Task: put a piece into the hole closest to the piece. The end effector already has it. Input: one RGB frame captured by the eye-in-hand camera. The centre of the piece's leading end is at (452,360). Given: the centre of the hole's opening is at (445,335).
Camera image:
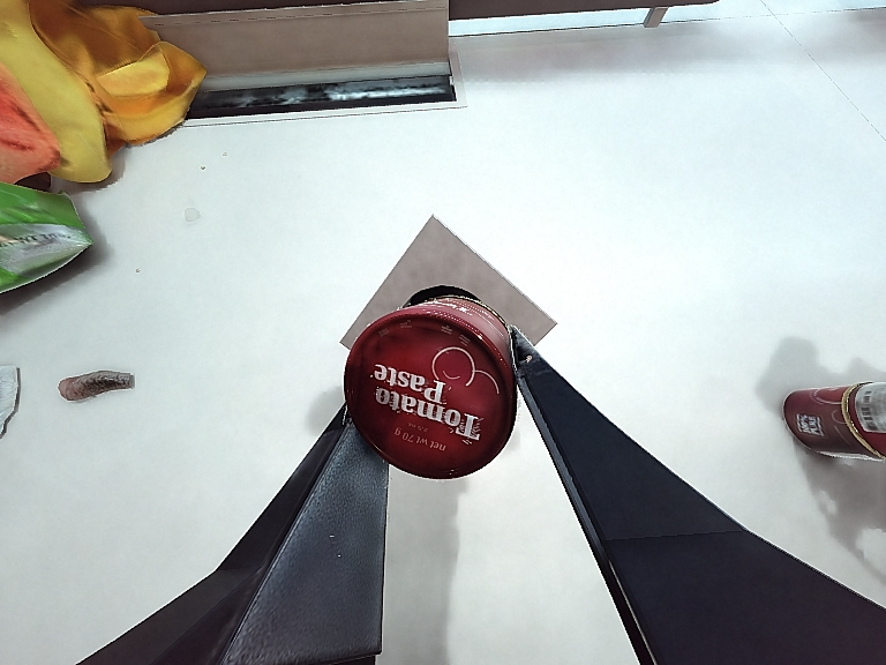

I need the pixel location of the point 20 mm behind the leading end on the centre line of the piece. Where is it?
(439,377)
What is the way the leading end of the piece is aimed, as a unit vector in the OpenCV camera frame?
[0.26, -0.20, 0.95]
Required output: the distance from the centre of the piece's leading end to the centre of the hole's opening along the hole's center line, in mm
39
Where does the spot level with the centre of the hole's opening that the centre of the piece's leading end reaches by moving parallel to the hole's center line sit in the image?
(456,332)
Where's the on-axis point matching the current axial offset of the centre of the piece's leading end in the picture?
(437,363)
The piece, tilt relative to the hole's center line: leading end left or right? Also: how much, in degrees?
10 degrees right
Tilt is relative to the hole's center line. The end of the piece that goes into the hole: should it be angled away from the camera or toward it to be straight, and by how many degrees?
Toward the camera, 4°
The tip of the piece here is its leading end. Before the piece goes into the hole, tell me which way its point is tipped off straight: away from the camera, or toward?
Away
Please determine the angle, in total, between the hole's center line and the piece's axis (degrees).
11
